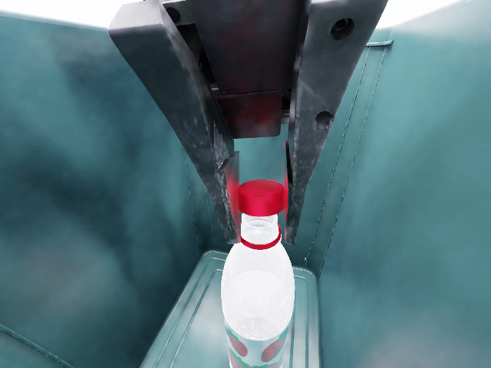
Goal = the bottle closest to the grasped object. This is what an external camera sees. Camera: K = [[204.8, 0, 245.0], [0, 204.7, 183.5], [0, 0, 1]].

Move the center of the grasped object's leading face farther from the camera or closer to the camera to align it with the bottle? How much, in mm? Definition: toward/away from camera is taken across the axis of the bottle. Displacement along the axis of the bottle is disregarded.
Closer, 2.5 mm
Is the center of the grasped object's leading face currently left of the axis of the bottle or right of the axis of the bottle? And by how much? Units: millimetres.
Right, 0.9 mm
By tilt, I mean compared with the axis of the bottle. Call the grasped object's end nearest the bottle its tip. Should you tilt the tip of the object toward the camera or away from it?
away
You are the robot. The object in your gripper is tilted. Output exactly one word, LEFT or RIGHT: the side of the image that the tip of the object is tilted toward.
RIGHT
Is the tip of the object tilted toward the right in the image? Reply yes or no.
yes
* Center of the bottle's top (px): (259, 216)
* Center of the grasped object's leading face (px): (261, 205)
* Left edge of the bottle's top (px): (241, 215)
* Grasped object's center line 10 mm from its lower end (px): (260, 191)
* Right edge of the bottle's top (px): (277, 216)
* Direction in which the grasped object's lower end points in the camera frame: [0.06, 0.93, 0.37]
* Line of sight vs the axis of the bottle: 51°
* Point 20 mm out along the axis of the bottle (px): (260, 191)
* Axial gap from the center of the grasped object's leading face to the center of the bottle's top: 7.7 mm
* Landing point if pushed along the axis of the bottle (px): (260, 213)
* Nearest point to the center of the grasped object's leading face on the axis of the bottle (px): (259, 207)
